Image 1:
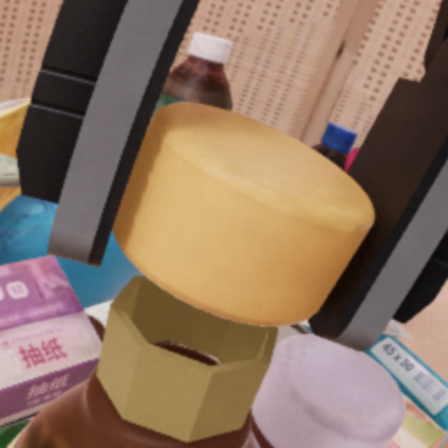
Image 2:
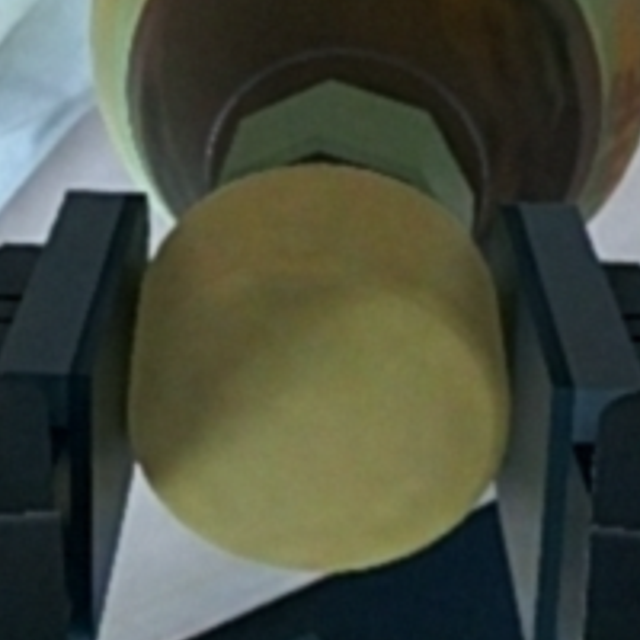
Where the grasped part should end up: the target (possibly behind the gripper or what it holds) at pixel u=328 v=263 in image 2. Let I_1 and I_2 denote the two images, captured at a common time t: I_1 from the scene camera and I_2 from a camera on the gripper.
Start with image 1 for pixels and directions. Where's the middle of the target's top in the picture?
[198, 316]
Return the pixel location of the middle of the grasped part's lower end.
[218, 255]
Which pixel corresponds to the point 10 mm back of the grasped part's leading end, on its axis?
[249, 193]
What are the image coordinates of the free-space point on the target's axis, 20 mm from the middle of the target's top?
[241, 190]
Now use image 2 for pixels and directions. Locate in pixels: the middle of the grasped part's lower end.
[317, 315]
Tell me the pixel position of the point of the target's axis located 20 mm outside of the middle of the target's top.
[304, 380]
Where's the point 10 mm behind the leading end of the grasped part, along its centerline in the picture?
[317, 383]
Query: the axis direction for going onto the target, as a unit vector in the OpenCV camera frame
[0.10, -0.37, 0.92]
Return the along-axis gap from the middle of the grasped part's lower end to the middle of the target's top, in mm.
10.0
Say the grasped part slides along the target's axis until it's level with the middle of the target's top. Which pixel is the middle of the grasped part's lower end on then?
[329, 260]
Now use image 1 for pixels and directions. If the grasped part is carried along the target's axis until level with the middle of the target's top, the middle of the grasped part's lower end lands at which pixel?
[198, 315]
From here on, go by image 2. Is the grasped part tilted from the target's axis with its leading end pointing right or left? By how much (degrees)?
7° left
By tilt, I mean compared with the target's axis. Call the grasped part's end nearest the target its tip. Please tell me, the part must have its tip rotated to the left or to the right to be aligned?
To the right.
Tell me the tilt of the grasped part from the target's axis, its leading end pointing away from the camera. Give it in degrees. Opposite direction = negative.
-3
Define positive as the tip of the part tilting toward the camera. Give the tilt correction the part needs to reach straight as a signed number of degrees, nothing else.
-3
